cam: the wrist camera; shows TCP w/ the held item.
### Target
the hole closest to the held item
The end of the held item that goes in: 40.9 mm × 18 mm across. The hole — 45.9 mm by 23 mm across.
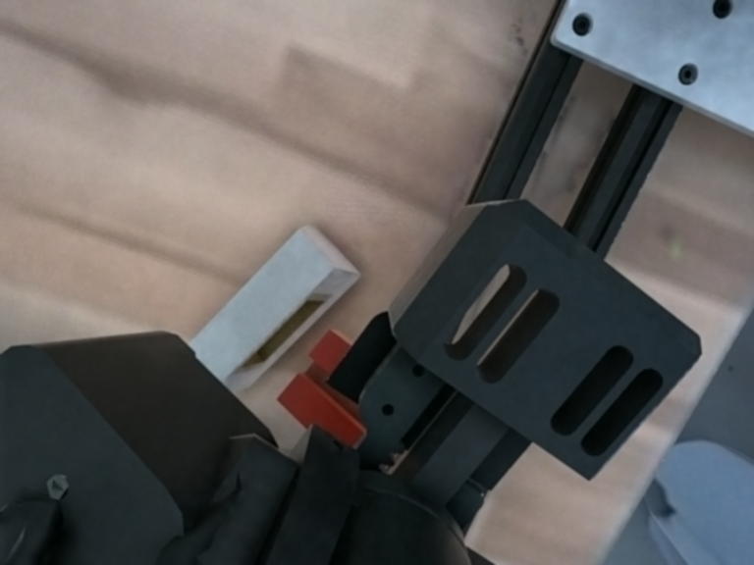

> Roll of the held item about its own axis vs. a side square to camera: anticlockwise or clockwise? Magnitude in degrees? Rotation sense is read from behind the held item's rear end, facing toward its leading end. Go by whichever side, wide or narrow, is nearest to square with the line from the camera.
13 degrees anticlockwise

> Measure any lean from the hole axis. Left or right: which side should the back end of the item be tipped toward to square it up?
Left

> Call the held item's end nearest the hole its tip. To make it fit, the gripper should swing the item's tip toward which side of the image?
Right

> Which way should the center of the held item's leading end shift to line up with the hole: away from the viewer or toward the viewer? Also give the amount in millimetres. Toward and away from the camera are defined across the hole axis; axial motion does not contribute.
0.3 mm toward

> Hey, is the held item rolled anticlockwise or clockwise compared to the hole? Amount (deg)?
8 degrees clockwise

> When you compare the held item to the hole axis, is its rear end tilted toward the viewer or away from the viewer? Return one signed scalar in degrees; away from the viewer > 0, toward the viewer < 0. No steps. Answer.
-4

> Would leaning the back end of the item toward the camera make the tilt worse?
Yes
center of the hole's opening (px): [284, 333]
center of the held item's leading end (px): [308, 362]
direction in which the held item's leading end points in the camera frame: [-0.77, -0.60, 0.23]
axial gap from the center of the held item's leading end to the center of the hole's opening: 18.4 mm
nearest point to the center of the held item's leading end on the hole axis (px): [308, 362]
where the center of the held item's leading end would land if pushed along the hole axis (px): [283, 333]
